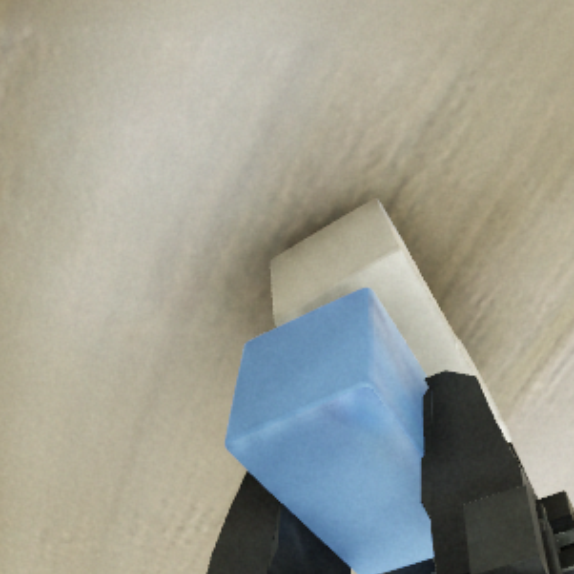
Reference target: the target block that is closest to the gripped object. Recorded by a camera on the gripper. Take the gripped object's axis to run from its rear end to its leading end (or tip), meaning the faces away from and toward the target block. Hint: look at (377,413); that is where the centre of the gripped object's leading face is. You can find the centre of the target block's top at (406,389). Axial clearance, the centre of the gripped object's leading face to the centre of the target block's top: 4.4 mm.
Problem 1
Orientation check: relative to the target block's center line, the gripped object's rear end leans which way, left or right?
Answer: Left
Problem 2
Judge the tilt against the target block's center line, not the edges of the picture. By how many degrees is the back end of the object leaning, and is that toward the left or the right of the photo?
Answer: 10°, toward the left.
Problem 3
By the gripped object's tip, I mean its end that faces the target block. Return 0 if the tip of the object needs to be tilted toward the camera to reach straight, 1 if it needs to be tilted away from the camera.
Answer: 1
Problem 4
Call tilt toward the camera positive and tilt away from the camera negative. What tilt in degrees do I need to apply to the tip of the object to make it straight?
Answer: -3°
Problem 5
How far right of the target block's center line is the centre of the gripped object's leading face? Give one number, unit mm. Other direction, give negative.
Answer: -7.7
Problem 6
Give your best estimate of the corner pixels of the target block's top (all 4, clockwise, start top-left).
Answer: (271,323), (402,247), (514,442), (411,496)
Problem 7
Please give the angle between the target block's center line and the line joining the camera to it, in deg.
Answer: 39°
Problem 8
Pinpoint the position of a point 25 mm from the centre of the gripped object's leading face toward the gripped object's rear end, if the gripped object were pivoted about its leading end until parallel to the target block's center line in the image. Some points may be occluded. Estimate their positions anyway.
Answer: (400,495)
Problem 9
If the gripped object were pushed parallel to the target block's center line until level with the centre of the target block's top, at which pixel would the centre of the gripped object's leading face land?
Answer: (373,400)
